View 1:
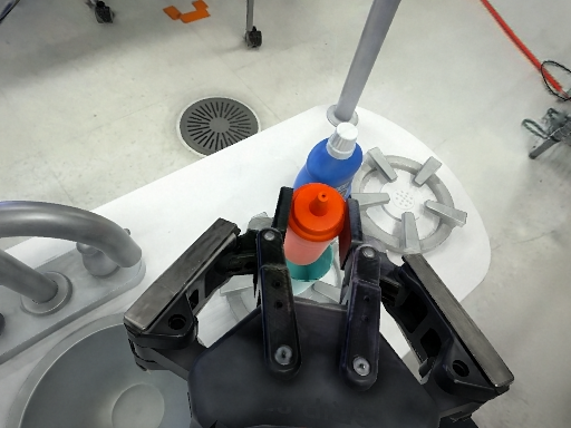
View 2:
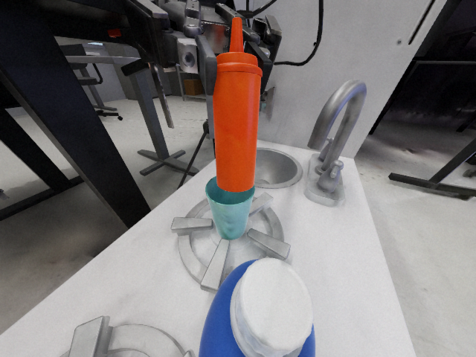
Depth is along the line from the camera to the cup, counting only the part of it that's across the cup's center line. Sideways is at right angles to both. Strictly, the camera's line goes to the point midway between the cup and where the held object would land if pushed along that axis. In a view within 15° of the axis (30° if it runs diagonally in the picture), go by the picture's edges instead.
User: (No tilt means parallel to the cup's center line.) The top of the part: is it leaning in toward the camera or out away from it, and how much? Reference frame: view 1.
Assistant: In toward the camera, 12 degrees

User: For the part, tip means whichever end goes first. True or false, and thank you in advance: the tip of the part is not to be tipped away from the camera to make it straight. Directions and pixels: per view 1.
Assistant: True

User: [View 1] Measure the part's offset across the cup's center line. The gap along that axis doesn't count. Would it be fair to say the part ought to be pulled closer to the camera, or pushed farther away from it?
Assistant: pulled

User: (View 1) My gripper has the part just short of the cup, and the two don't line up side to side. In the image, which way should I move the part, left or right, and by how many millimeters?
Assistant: Right, 5 mm
